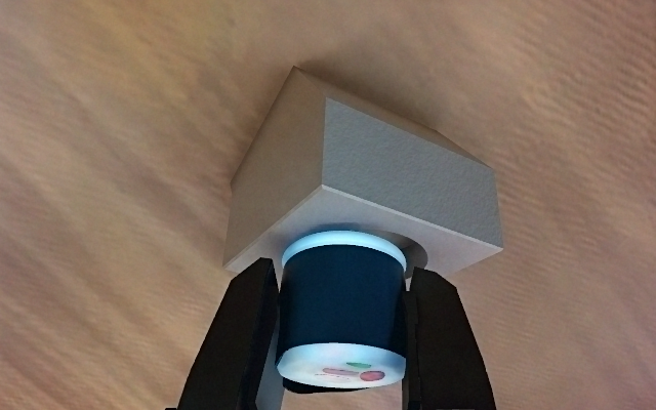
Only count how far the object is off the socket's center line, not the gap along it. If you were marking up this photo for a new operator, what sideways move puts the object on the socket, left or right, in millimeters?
Right, 6 mm
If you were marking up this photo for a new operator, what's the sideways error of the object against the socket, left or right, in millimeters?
Left, 6 mm
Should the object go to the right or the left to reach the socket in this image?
The right
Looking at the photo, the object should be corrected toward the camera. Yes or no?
No
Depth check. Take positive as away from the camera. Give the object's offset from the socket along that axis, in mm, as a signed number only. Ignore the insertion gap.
-7
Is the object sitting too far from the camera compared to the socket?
No
